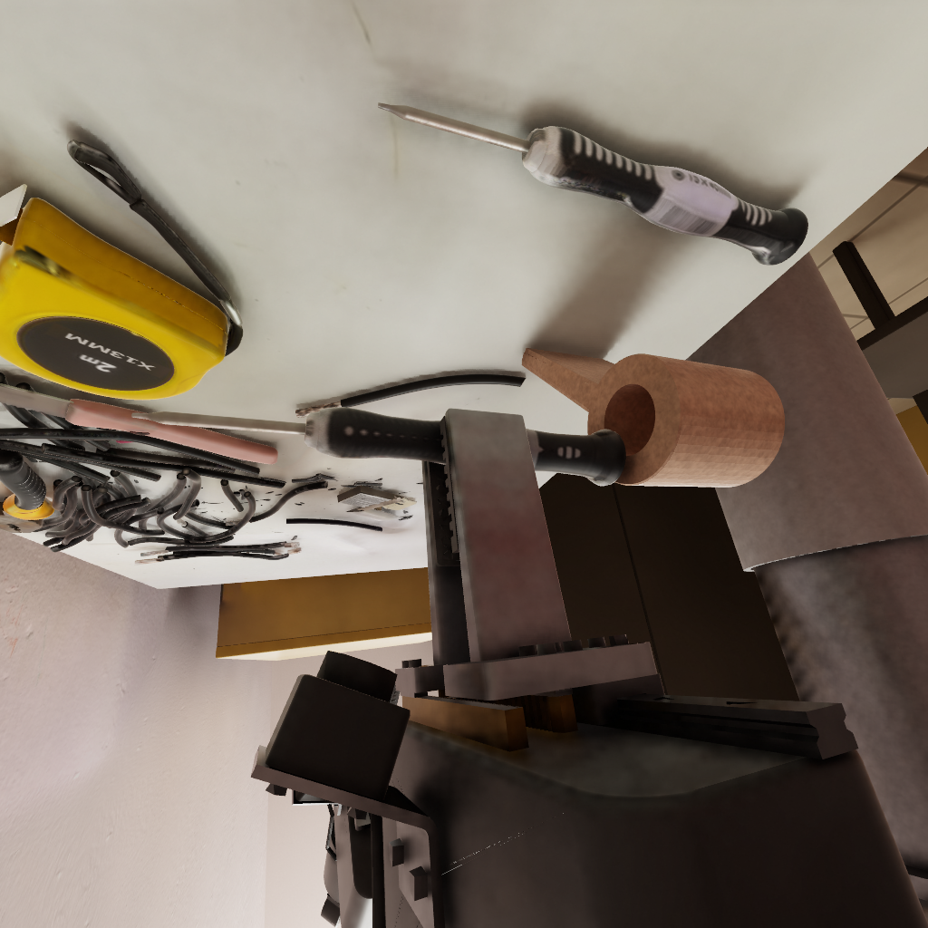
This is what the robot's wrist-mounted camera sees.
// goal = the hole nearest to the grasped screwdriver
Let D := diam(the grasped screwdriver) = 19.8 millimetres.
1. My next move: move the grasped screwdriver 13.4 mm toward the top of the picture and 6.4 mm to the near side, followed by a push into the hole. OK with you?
Not yet. Tilt the grasped screwdriver's tail end 2° toward the bottom of the picture, pivoting on its leading end. Then make that move, and guide it straight in.
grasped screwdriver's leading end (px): (609, 458)
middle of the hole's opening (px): (627, 420)
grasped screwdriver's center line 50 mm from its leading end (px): (479, 445)
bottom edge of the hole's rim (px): (624, 455)
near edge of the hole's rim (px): (655, 420)
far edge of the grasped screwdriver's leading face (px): (592, 456)
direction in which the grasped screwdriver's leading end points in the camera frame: [0.93, 0.07, 0.37]
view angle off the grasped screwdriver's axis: 51°
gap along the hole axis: 0.8 mm
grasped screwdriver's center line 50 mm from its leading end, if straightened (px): (479, 452)
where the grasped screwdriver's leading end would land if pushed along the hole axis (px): (611, 458)
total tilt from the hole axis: 3°
